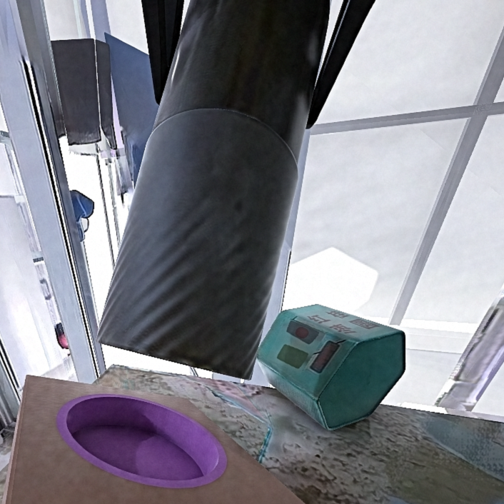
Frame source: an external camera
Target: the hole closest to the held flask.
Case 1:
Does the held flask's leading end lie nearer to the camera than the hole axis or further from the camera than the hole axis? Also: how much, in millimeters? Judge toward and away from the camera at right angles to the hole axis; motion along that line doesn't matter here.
3.1 mm further

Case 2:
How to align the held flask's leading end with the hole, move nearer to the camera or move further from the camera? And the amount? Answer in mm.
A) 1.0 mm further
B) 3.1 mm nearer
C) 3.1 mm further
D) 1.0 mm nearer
B

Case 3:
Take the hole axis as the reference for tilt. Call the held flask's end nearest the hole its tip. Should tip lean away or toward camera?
away

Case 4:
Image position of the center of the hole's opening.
[146, 429]

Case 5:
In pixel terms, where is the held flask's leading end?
[173, 361]

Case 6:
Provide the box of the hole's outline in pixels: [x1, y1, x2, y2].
[66, 396, 218, 480]

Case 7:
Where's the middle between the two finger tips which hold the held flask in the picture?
[233, 116]

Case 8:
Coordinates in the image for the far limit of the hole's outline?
[154, 404]

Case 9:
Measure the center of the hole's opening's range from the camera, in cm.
14.6 cm

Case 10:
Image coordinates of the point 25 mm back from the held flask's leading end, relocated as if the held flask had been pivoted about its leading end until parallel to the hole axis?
[188, 314]

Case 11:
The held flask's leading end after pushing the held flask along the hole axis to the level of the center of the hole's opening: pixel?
[151, 428]
